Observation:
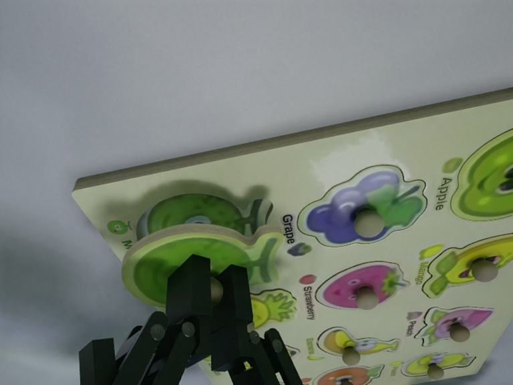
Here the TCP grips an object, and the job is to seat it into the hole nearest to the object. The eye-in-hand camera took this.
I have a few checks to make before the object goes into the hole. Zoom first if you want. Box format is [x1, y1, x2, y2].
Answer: [50, 70, 340, 360]
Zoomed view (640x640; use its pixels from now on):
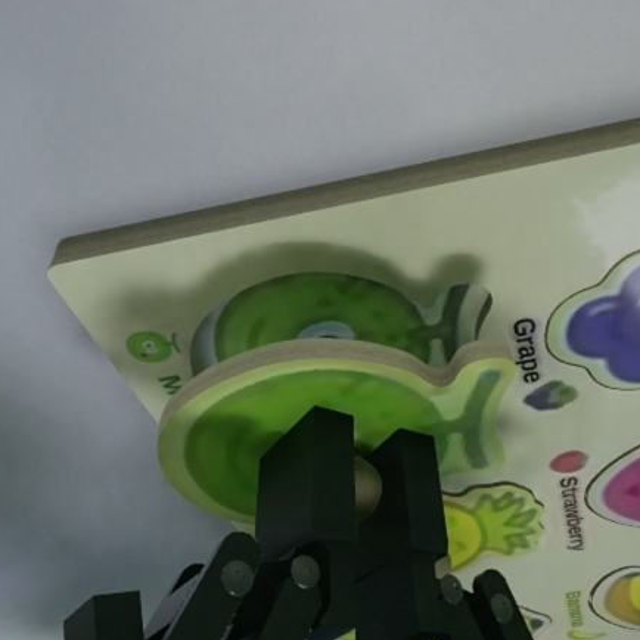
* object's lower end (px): (351, 425)
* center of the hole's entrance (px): (353, 363)
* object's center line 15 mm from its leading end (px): (358, 505)
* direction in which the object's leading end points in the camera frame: [-0.17, -0.73, 0.66]
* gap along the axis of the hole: 24 mm
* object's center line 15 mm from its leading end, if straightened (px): (352, 502)
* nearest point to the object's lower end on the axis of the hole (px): (355, 465)
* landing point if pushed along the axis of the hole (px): (349, 322)
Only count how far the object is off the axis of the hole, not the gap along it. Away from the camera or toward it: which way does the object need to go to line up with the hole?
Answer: away
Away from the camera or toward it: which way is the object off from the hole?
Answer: toward
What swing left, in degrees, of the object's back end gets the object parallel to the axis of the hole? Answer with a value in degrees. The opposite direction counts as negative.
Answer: 4
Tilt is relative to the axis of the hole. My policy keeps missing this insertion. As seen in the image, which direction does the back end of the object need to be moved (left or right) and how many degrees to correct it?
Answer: Left, 4 degrees
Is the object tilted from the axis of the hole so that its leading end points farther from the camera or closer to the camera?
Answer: closer
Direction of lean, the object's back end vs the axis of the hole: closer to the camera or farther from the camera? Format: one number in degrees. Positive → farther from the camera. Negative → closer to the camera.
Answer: 4
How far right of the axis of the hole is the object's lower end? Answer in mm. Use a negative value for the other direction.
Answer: -1
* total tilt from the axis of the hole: 5°
